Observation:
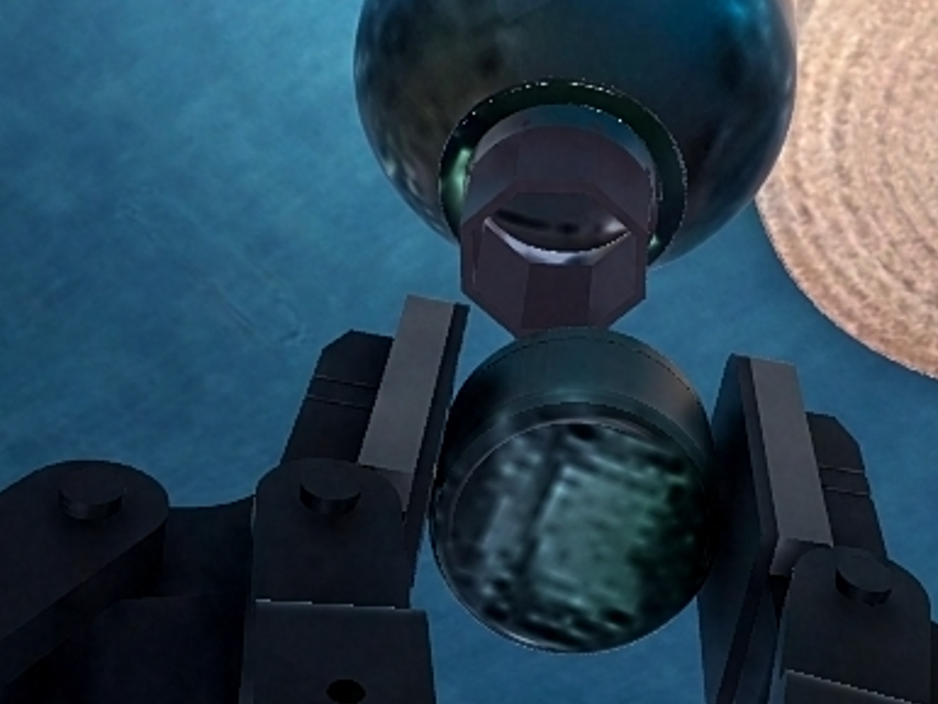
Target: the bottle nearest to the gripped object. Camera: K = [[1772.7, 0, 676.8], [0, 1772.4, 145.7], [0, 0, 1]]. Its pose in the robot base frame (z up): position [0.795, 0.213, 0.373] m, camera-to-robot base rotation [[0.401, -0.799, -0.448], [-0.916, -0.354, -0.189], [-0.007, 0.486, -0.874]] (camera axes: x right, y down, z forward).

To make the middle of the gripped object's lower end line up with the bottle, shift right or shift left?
left
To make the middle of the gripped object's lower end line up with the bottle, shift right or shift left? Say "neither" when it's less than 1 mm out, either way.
left
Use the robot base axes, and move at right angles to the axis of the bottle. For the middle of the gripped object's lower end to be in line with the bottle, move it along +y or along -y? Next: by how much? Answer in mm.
6.3 mm +y
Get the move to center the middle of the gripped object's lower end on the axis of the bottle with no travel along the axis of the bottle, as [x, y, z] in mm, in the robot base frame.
[4.0, 6.3, 0.0]
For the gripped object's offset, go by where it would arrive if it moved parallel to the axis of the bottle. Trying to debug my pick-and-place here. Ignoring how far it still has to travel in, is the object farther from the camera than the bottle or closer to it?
Farther
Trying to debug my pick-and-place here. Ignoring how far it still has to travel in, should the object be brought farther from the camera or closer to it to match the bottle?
Closer
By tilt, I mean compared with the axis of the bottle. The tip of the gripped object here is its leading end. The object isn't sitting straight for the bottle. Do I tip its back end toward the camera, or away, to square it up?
Away
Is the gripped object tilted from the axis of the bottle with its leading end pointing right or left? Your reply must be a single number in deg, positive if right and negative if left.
-1
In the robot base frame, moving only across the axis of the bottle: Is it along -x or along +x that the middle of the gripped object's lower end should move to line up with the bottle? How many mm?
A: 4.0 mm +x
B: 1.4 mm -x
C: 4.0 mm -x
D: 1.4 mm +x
A
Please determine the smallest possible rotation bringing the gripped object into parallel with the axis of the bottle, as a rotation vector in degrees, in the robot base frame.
[3, -13, 0]
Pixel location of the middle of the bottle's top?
(554, 263)
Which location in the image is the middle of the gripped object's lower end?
(577, 450)
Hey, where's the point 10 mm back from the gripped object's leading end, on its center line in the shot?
(575, 493)
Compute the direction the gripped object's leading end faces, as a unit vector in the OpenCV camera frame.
[-0.04, -0.28, 0.96]
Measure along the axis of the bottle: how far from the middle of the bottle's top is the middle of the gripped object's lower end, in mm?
27.6 mm
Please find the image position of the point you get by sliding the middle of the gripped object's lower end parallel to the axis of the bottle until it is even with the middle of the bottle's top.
(590, 306)
